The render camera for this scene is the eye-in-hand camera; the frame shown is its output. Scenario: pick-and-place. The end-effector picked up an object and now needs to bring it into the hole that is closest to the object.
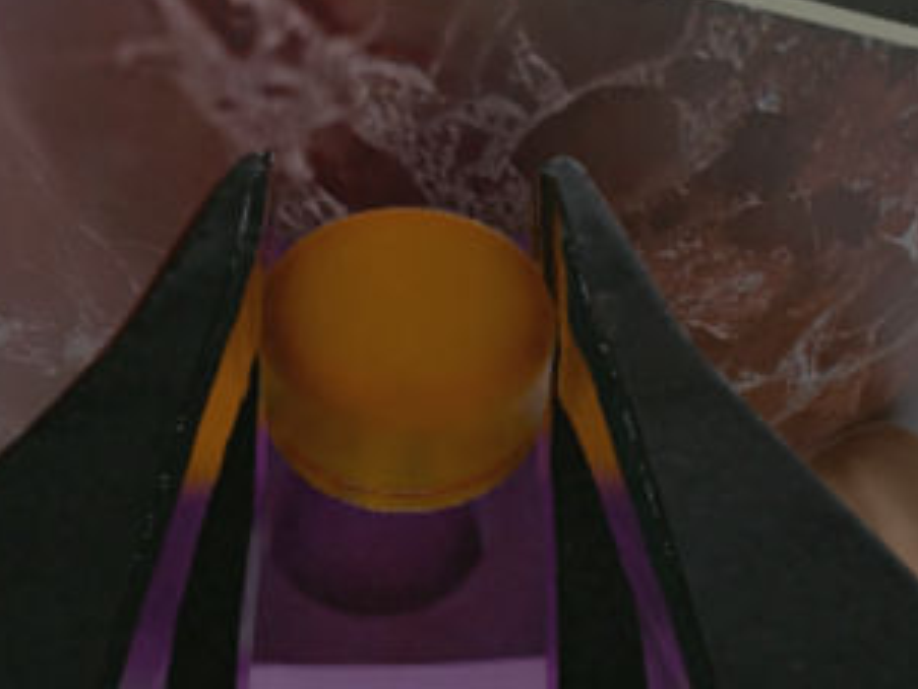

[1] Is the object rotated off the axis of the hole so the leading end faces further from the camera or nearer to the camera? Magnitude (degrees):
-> 1° nearer

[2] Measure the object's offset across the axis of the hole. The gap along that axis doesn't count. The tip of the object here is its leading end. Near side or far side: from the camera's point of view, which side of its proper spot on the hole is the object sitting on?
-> Near side

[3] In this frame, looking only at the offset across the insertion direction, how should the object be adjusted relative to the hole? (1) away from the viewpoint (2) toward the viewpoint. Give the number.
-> 1

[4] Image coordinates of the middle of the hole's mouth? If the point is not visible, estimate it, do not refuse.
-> (375, 519)

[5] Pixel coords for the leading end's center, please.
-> (404, 398)

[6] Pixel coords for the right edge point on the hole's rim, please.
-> (488, 517)

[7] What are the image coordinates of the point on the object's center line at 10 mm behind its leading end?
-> (405, 345)

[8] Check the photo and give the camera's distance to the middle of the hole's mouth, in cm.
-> 14.4 cm

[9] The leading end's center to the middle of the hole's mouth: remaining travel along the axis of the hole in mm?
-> 38.4 mm

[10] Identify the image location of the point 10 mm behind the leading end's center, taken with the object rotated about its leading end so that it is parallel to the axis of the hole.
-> (405, 346)

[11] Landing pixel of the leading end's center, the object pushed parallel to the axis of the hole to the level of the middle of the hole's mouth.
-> (400, 540)
